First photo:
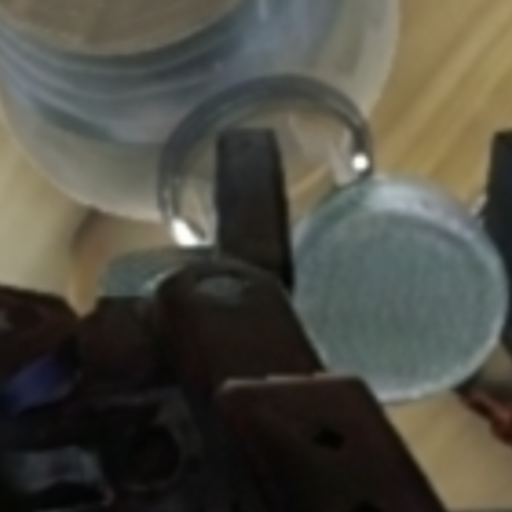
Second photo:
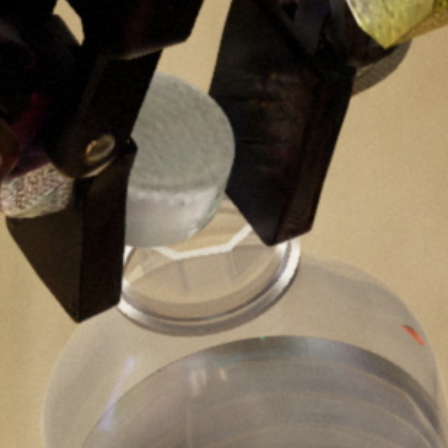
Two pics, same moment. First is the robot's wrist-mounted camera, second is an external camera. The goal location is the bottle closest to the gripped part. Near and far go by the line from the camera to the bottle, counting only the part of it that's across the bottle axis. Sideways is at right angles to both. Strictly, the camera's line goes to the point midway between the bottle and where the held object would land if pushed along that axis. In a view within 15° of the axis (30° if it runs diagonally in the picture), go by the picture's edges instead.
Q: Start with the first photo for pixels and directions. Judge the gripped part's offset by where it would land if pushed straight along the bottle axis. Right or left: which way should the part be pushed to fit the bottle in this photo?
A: It should be pushed to the left.
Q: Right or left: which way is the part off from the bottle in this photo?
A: It's off to the right.
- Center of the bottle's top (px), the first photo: [289, 220]
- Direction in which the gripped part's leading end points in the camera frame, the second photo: [-0.09, 0.62, 0.78]
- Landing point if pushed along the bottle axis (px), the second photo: [149, 235]
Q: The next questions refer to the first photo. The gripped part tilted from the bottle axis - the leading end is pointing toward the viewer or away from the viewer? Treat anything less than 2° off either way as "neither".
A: Away
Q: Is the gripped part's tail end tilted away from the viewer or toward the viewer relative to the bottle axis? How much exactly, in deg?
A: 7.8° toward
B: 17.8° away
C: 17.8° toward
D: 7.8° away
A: C
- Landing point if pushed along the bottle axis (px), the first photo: [352, 212]
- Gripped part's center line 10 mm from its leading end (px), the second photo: [142, 134]
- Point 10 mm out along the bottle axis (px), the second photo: [186, 160]
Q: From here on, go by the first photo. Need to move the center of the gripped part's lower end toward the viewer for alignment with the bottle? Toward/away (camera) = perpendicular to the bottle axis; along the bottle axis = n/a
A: Yes
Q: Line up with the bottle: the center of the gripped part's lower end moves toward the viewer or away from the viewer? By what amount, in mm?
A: Toward, 3.9 mm
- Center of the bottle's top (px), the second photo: [198, 208]
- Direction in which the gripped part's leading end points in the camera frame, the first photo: [-0.05, -0.34, 0.94]
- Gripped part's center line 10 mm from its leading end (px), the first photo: [401, 313]
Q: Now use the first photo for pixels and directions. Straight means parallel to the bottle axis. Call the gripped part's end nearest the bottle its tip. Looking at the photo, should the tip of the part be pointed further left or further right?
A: It should be pointed further left.
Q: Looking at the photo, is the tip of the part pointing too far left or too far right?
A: It's pointing too far right.
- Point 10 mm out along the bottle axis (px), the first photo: [314, 272]
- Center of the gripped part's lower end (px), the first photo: [385, 273]
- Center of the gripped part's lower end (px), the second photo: [134, 178]
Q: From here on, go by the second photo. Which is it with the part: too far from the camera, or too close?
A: Too close to the camera, 3.1 mm.
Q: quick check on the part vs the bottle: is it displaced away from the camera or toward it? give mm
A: toward the camera, 3.1 mm
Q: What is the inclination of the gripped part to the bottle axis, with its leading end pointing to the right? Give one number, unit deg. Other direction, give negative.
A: -15.5
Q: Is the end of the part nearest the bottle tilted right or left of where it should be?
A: left
